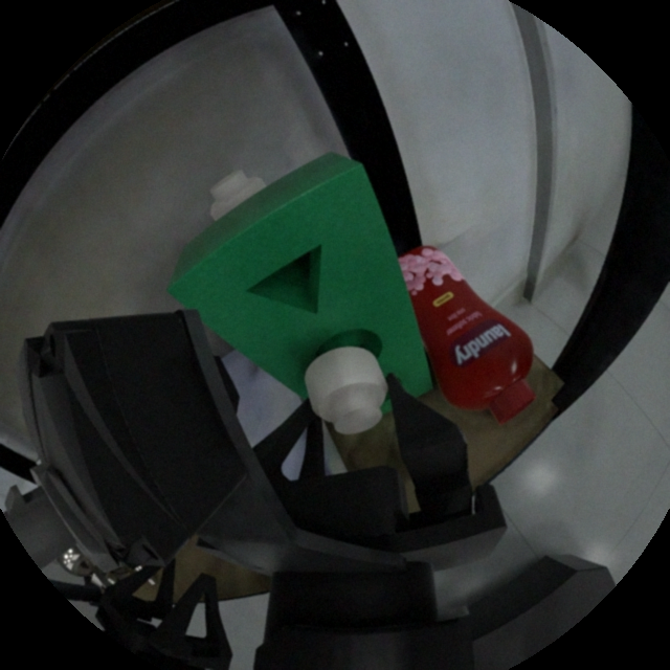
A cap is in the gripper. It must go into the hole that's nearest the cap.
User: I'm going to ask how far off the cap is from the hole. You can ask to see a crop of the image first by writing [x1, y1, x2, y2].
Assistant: [250, 290, 420, 460]
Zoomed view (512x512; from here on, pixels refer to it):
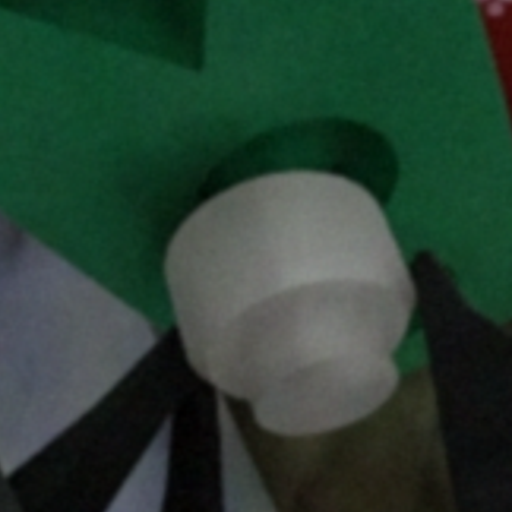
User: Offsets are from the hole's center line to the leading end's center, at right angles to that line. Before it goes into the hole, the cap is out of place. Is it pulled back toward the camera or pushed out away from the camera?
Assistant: Pulled back
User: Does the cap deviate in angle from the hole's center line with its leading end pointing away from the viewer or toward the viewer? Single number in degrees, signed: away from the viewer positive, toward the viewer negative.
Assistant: 5.0
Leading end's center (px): (278, 256)
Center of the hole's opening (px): (298, 199)
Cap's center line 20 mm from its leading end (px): (305, 337)
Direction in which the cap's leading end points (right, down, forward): [-0.24, -0.65, 0.72]
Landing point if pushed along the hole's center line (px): (259, 207)
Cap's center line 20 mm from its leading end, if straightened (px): (310, 340)
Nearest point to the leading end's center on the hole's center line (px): (318, 247)
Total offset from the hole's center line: 8.6 mm
